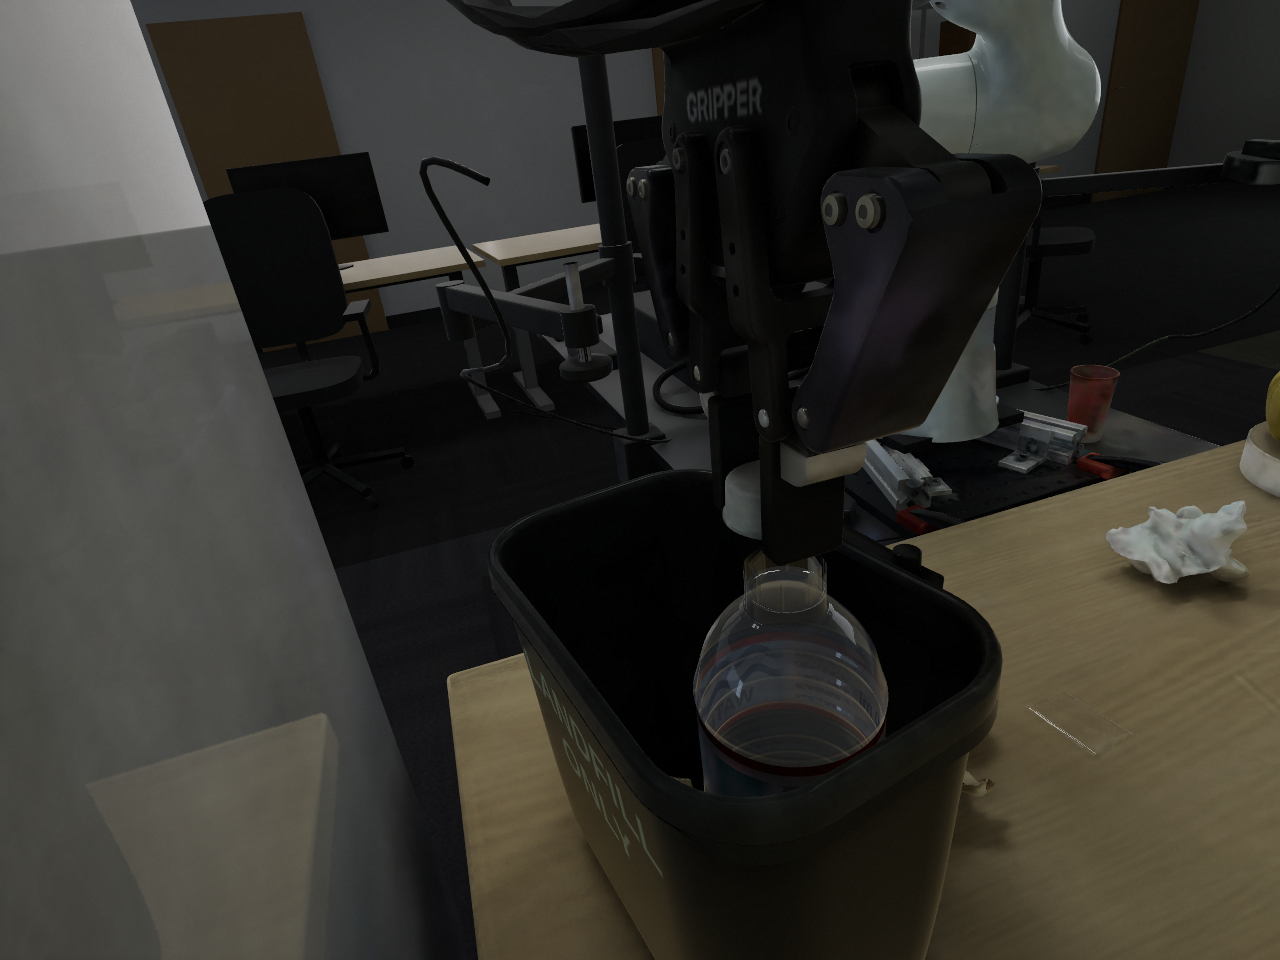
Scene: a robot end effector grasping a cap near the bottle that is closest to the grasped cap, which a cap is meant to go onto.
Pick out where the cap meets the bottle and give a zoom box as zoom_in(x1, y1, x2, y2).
zoom_in(690, 460, 880, 650)
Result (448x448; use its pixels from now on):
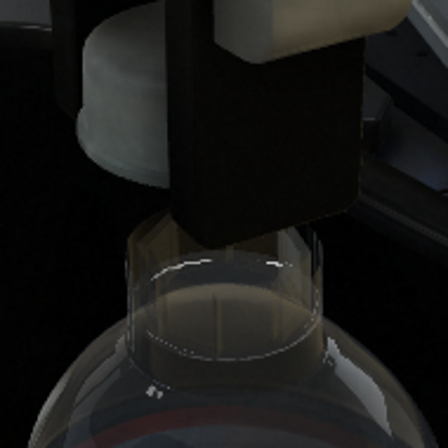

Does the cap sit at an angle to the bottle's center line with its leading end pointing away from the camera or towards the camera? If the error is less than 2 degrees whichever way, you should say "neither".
neither

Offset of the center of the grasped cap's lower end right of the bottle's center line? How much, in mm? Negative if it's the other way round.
-2.9

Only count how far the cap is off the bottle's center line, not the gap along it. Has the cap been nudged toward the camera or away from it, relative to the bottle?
Toward it

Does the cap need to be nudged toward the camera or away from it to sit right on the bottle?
Away from it

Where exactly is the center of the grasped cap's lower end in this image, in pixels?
x=195, y=129

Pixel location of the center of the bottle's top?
x=222, y=247

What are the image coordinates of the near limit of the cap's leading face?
x=196, y=191

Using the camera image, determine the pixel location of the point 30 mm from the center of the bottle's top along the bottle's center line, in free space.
x=216, y=42

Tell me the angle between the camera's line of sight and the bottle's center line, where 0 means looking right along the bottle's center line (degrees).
56.4 degrees

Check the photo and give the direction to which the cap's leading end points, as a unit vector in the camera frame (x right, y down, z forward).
[0.10, 0.89, 0.44]

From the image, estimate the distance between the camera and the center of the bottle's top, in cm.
22.3 cm

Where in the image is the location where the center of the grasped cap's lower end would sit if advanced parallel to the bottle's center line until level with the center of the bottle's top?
x=200, y=259
